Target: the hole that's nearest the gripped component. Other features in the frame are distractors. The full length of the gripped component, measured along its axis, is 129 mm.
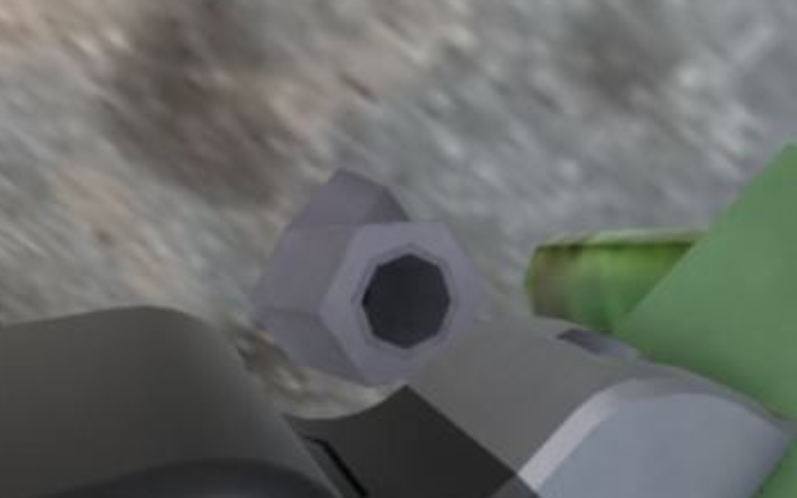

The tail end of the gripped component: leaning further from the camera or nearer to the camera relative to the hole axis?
further

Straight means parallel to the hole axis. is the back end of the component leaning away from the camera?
yes

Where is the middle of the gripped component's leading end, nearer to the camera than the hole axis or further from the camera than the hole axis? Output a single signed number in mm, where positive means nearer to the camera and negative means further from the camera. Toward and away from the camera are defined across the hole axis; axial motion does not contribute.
-4

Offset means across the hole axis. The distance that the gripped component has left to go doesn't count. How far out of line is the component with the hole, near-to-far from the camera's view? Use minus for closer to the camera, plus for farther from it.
+4 mm

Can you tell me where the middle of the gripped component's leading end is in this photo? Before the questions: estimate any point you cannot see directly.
x=557, y=283

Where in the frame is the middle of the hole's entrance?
x=407, y=301

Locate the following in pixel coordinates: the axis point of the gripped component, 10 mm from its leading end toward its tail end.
x=610, y=285

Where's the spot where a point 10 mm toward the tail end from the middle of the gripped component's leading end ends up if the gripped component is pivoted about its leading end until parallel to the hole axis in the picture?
x=606, y=286

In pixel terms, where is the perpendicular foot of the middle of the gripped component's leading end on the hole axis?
x=530, y=314

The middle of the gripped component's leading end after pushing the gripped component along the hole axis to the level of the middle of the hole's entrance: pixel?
x=431, y=276
